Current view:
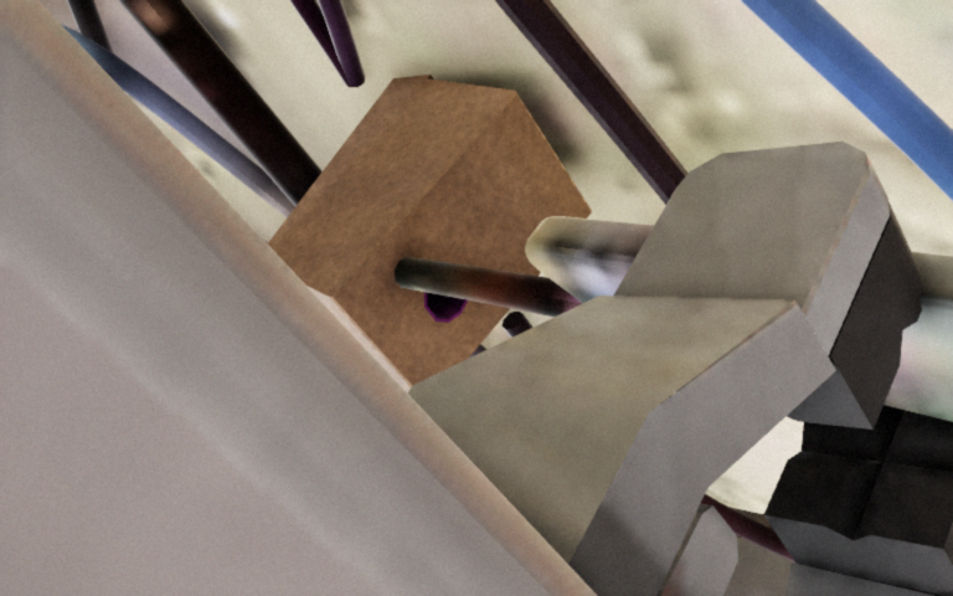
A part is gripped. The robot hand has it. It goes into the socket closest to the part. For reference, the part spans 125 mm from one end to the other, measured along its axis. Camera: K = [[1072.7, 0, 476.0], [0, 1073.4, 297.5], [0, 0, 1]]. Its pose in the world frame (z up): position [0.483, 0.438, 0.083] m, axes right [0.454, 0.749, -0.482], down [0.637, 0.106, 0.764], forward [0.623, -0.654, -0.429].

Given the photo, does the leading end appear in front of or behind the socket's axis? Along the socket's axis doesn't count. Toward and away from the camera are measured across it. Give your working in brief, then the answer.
Leading end at [406, 272], socket at [446, 296]
Gap along the axis ≈ 1.0 mm
Pushed straight in, it lands at [403, 271]
Its miss has a component of 49.4 px toward the viewer
Scale that way ≈ 4.89 px/mm
Offset = 49.4 / 4.89 = 10.1 mm
=> In front
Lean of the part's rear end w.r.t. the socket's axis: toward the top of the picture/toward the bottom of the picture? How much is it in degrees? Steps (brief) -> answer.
Leading end at [406, 272]
50 mm back along its center line: [630, 316]
If it were straight, that would be at [626, 358]
The difference has a component of 40.0 px toward the top of the picture
At about 8.08 px/mm, that's 40.0 / 8.08 = 5.0 mm
Its rear end leans asin(5.0 / 50) = 6° that way, so its leading end points toward the bottom of the picture
=> Up, 6°
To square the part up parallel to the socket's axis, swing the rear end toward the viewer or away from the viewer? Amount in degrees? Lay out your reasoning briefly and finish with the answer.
Leading end at [406, 272]
50 mm back along its center line: [630, 316]
If it were straight, that would be at [626, 358]
The difference has a component of 9.6 px toward the viewer
At about 5.47 px/mm, that's 9.6 / 5.47 = 1.8 mm
Its rear end leans asin(1.8 / 50) = 2° that way, so its leading end points away from the viewer
=> Away, 2°
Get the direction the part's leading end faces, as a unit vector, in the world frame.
[0.13, -0.98, -0.15]
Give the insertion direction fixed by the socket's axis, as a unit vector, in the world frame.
[0.06, -0.97, -0.22]
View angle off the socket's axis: 38°
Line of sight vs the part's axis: 34°
